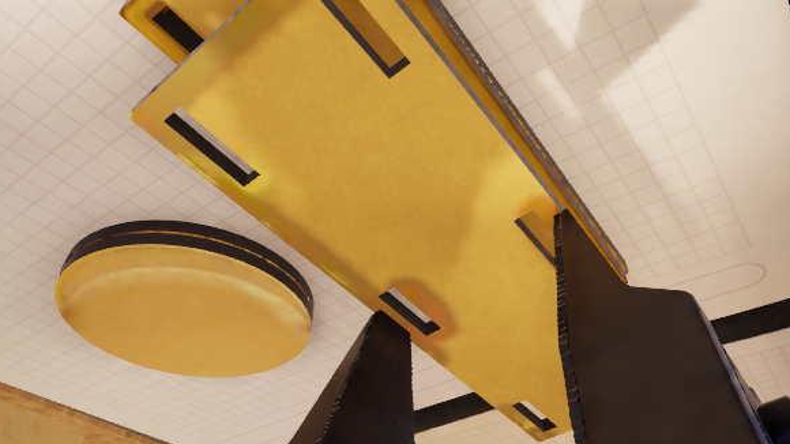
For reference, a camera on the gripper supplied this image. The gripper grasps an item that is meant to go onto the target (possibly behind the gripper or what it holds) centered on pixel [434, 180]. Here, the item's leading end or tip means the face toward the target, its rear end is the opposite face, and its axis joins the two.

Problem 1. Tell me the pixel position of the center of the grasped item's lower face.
(472, 266)
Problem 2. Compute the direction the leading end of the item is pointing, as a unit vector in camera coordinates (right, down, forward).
[-0.02, -0.67, 0.74]
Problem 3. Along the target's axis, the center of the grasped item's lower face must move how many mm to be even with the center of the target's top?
16 mm
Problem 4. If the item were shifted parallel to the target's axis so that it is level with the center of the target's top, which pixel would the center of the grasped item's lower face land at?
(466, 195)
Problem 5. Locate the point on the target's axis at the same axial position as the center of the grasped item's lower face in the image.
(437, 251)
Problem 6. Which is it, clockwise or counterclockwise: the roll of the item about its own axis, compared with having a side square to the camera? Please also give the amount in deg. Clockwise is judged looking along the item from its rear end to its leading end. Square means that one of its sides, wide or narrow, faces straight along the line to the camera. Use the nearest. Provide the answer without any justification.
Counterclockwise, 30°
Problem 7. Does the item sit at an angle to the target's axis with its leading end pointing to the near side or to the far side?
Far side
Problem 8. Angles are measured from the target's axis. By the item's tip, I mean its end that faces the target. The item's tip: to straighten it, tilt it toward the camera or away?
Toward, by 8°.
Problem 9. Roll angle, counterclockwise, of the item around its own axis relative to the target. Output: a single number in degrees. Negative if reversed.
3
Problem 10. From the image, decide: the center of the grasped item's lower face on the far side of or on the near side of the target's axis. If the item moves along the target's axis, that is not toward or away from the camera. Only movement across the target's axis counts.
Far side
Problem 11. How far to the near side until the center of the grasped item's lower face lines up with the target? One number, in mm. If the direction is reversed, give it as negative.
4
